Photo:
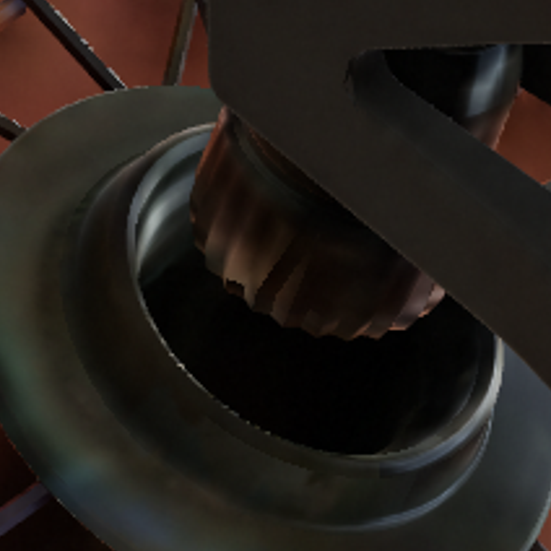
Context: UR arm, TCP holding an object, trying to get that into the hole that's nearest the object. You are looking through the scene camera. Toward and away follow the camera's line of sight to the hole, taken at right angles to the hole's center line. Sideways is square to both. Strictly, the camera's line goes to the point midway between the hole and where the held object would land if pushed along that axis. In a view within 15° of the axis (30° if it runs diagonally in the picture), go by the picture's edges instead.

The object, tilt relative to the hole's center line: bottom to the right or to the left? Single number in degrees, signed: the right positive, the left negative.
11.0
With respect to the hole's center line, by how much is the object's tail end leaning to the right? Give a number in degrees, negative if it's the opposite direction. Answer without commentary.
-11.0
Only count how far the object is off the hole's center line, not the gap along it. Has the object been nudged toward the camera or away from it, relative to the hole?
Toward it
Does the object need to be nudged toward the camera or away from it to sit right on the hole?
Away from it
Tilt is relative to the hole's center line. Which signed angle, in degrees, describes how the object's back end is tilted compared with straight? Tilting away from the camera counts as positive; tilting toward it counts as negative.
+3.7°
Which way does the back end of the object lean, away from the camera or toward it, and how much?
Away from the camera, 3.7 degrees.
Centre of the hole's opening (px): (314, 289)
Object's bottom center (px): (313, 254)
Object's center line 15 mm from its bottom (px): (365, 126)
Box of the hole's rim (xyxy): [135, 134, 486, 451]
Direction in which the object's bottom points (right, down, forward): [-0.32, 0.69, 0.65]
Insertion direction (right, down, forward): [-0.46, 0.55, 0.69]
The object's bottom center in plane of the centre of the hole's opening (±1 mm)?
No
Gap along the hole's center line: 0.0061 m
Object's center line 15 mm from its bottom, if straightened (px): (389, 150)
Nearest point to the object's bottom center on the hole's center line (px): (343, 249)
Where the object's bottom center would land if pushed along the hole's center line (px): (284, 293)
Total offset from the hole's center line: 0.0033 m
